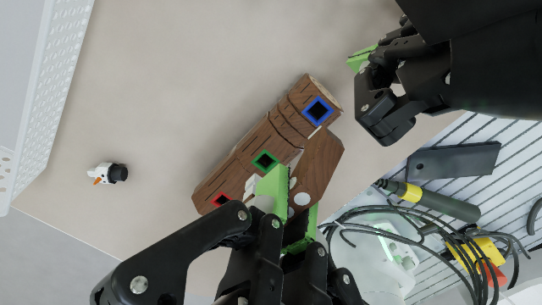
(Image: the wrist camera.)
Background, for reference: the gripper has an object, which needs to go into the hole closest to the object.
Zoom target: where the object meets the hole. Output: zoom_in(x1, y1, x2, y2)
zoom_in(220, 120, 320, 220)
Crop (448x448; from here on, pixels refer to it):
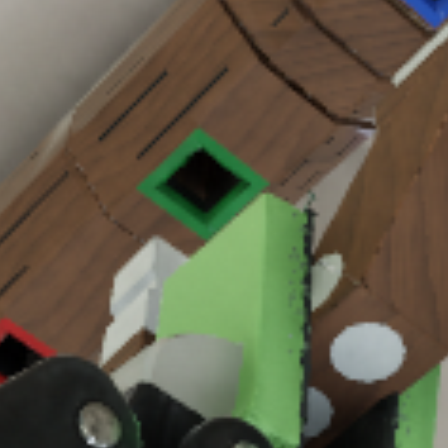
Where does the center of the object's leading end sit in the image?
(161, 263)
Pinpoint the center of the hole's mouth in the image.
(203, 185)
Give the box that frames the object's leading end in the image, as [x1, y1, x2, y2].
[124, 231, 199, 293]
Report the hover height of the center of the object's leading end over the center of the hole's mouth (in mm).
43
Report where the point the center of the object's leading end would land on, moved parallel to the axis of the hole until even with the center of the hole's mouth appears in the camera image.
(175, 148)
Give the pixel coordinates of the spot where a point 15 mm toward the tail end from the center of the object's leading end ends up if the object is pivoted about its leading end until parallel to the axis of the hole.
(155, 312)
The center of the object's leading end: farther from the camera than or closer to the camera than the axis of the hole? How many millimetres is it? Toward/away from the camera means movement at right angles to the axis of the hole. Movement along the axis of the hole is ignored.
9 mm closer
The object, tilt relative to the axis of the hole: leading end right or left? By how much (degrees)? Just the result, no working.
0 degrees
